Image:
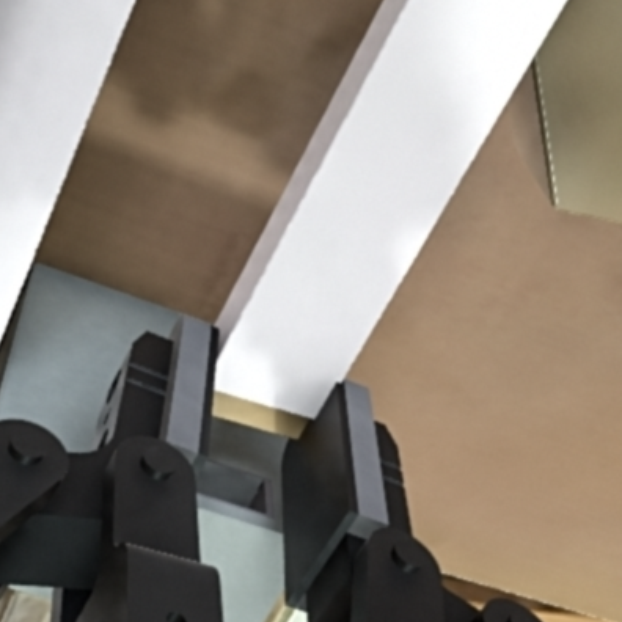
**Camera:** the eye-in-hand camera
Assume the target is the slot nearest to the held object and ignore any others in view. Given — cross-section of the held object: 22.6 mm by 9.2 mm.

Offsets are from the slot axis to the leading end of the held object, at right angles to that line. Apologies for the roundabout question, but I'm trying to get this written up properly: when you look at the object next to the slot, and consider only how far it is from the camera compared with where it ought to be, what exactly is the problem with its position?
It's too close to the camera
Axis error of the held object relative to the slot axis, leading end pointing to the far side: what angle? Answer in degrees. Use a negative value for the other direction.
-1.8
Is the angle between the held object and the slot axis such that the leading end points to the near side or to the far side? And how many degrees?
Near side, 1.8°
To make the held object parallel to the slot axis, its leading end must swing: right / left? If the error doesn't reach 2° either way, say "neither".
neither
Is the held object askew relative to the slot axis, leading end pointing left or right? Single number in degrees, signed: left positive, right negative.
0.9
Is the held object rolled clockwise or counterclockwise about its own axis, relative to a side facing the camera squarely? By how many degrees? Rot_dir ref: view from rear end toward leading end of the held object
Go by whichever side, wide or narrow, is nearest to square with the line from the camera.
Counterclockwise, 24.8°
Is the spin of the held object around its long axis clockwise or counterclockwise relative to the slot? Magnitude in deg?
Counterclockwise, 6.1°
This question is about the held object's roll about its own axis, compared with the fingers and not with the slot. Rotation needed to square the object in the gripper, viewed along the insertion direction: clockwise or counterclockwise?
Clockwise
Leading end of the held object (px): [242, 416]
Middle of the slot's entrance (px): [208, 478]
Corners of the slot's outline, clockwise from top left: [151, 443], [264, 479], [266, 514], [149, 477]
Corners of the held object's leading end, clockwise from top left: [184, 392], [295, 424], [300, 441], [186, 408]
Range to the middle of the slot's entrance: 21.6 cm
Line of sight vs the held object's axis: 59.2°
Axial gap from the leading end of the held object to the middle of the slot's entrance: 17 mm
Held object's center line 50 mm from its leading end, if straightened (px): [366, 184]
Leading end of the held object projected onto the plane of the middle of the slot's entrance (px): [207, 483]
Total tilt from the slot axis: 2.0°
